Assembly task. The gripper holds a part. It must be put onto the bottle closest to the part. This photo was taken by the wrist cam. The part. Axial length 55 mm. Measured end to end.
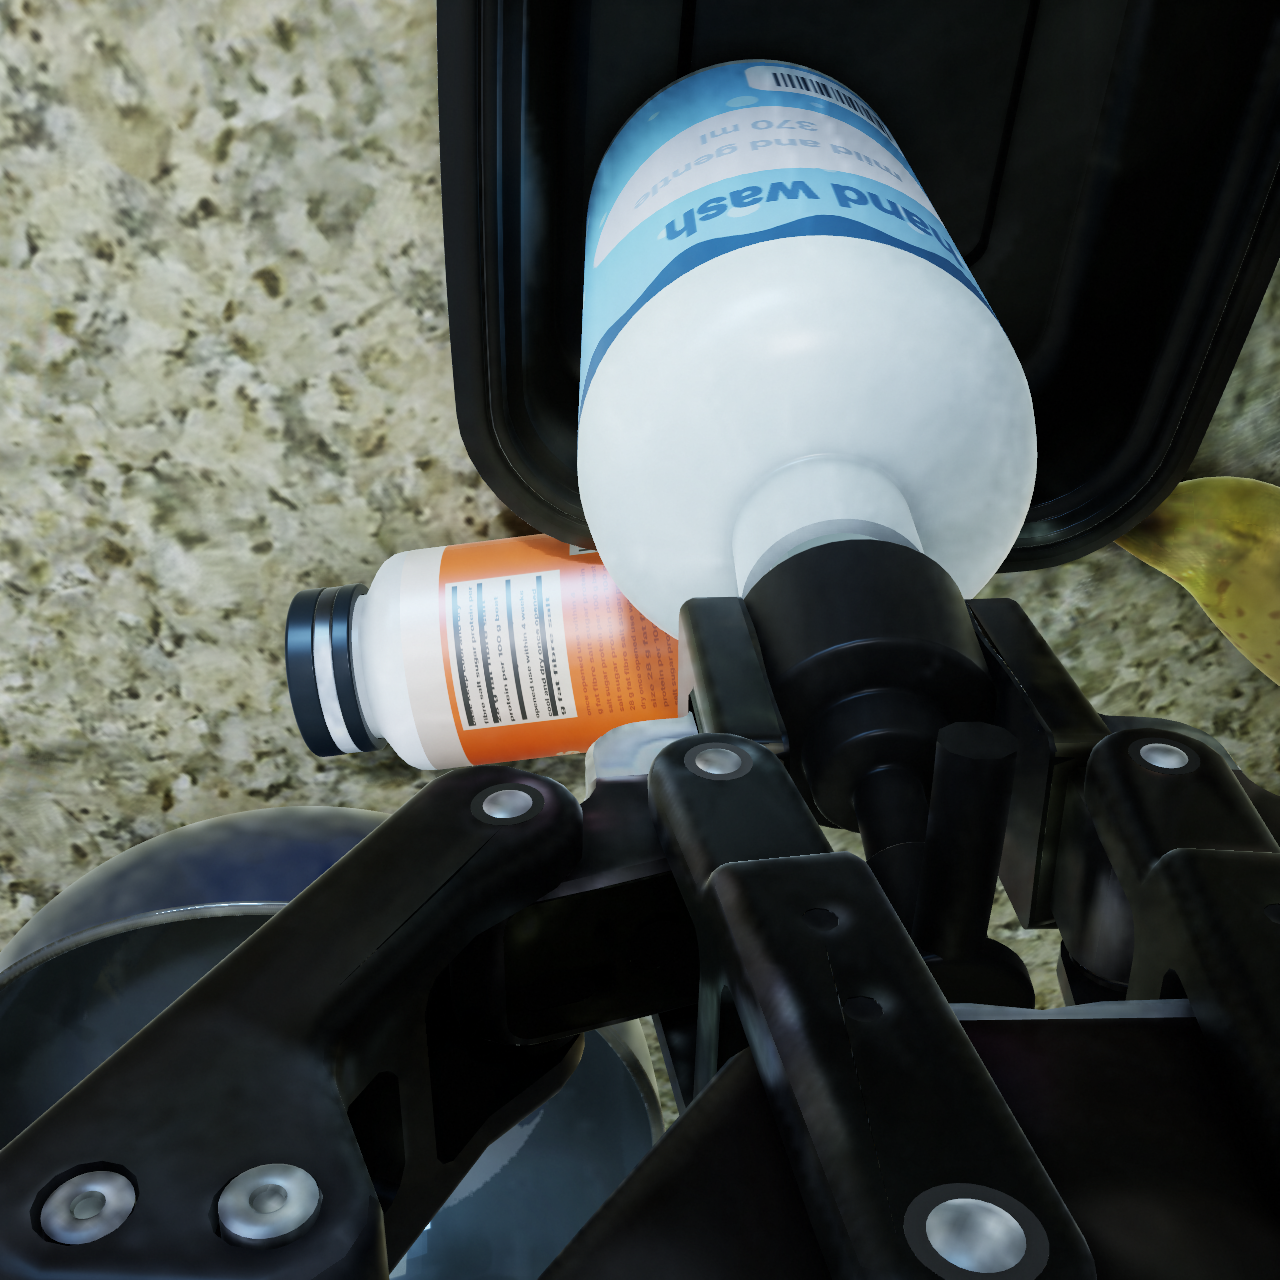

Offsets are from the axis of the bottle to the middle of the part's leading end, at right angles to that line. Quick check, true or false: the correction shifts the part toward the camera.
False

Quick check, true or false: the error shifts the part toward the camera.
True

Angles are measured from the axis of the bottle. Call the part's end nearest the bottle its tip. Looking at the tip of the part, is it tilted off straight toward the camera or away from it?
Toward

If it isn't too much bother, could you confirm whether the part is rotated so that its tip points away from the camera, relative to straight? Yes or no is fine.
No
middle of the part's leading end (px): (847, 634)
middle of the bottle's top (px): (837, 603)
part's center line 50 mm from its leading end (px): (933, 974)
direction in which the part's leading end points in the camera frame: [-0.04, -0.62, 0.79]
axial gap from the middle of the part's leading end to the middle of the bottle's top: 1.09 cm
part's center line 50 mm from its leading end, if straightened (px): (926, 947)
